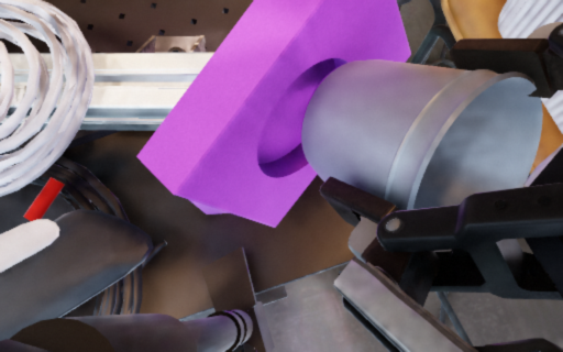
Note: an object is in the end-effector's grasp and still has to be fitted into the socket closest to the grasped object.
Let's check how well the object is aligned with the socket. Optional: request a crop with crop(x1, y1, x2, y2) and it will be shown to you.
crop(213, 0, 563, 350)
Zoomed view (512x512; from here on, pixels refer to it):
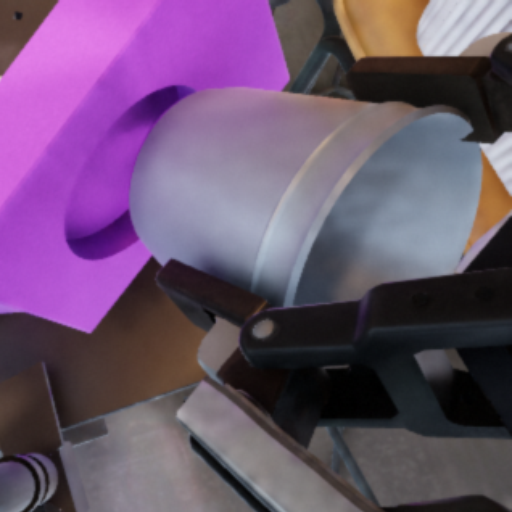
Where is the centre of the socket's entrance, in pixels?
x=139, y=178
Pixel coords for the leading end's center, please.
x=194, y=175
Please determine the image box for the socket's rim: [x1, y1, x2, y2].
[64, 85, 206, 260]
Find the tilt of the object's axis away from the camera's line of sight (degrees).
47.7 degrees
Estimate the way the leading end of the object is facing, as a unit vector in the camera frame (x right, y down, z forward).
[-0.57, -0.39, 0.72]
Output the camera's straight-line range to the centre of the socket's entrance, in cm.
21.6 cm
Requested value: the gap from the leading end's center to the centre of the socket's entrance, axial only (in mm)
12 mm
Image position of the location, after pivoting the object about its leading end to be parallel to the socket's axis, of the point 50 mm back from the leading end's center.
x=322, y=262
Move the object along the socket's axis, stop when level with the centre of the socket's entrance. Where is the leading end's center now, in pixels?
x=168, y=157
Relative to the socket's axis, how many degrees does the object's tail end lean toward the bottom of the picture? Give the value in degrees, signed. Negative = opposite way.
-7.1
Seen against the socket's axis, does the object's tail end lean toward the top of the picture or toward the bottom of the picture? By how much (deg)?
up, 7.1 degrees
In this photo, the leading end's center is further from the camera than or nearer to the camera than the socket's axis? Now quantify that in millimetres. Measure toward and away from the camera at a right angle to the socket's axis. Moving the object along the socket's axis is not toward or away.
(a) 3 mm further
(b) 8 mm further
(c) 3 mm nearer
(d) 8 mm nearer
b
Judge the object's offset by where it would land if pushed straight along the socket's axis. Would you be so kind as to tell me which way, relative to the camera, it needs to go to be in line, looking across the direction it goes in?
Toward the camera
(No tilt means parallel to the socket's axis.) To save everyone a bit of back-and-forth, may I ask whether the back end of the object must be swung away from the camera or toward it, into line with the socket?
Away
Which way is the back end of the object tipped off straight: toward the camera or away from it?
The back end is tipped toward the camera.
